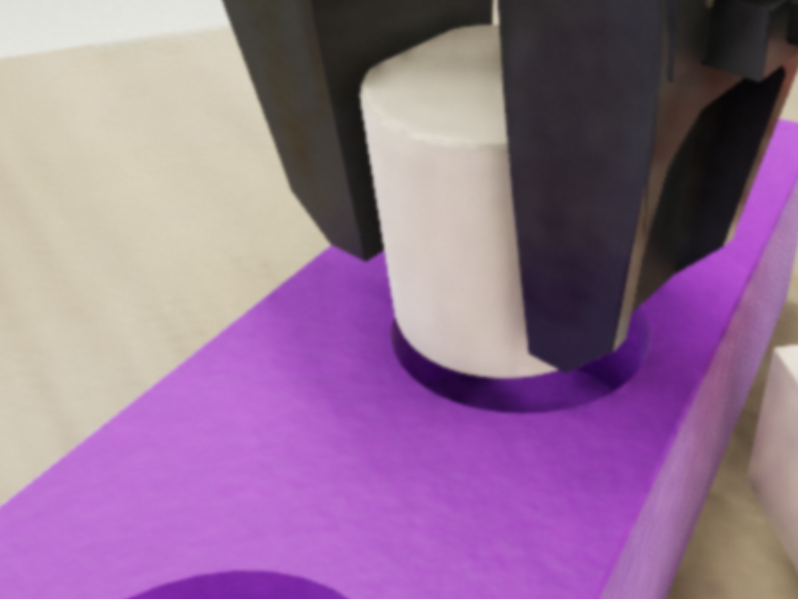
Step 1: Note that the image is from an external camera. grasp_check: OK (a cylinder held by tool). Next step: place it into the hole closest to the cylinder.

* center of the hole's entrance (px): [522, 327]
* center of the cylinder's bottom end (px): [512, 301]
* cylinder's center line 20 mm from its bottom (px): [504, 164]
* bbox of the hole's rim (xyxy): [391, 259, 651, 412]
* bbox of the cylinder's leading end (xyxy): [395, 235, 627, 381]
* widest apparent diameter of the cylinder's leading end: 232 px
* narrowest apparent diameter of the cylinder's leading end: 145 px
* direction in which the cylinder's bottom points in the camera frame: [-0.01, 0.78, 0.63]
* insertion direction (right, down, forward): [-0.06, 0.83, 0.56]
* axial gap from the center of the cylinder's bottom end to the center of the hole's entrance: 4.9 mm
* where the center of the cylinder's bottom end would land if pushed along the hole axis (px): [511, 333]
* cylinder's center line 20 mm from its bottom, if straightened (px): [513, 157]
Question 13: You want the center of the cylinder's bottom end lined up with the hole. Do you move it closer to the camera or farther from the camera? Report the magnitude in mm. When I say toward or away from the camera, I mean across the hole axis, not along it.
1.2 mm farther
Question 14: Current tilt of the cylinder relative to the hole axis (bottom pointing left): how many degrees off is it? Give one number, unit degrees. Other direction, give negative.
-3.0
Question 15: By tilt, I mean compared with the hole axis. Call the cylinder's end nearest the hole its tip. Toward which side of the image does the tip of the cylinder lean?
Right
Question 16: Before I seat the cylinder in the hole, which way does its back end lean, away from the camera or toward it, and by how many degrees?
Toward the camera, by 4.5 degrees.
